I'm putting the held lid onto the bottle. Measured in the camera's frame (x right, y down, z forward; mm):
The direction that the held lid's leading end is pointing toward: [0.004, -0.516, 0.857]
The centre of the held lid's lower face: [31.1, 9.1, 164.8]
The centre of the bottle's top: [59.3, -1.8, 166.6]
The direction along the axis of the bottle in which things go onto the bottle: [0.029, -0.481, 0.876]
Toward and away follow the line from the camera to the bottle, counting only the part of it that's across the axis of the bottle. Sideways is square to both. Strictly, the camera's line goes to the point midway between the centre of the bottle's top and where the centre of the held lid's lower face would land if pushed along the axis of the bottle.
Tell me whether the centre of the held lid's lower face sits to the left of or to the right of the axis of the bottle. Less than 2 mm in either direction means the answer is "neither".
left
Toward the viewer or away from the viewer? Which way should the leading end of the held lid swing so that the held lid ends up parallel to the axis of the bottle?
away
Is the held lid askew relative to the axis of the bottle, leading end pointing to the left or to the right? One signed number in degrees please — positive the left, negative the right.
0
